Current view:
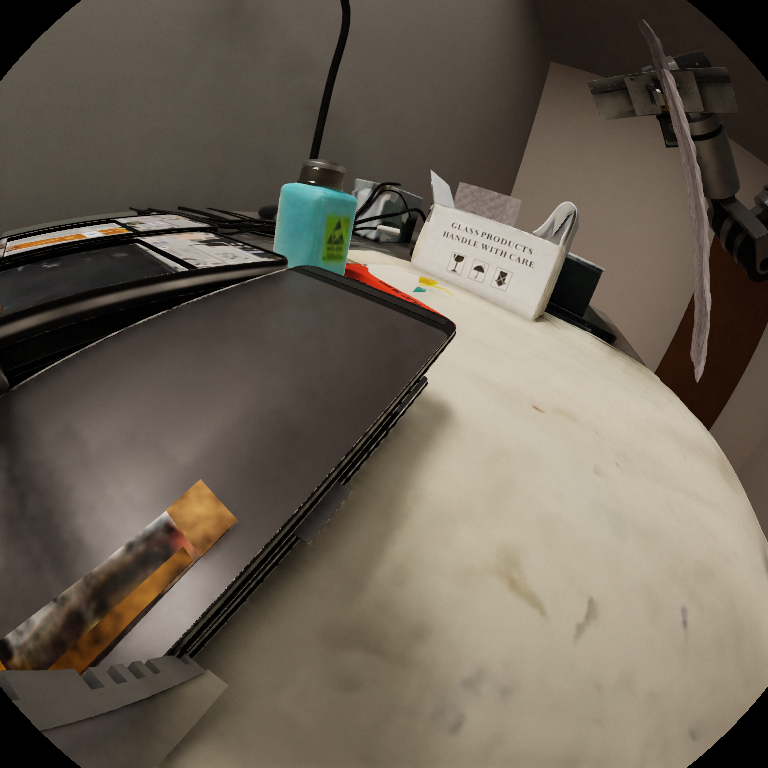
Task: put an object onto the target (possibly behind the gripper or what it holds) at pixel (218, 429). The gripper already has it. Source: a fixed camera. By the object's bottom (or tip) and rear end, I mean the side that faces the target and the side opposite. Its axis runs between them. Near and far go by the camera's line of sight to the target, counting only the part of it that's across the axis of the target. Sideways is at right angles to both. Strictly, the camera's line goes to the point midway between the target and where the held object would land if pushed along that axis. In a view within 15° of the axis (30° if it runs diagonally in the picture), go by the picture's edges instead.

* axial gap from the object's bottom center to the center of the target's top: 11 mm

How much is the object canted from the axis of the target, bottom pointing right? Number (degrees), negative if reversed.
4.1

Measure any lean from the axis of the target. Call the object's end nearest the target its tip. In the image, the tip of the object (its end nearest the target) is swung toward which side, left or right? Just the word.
right

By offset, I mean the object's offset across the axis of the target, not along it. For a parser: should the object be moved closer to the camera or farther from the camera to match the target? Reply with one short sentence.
It should be moved closer to the camera.
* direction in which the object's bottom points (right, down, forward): [-0.22, 0.79, 0.58]

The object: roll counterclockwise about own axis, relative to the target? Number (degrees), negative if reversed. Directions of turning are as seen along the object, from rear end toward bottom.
-0.7
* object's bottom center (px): (215, 384)

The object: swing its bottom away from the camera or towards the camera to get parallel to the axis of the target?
towards
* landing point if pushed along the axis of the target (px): (216, 420)
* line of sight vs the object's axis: 52.1 deg
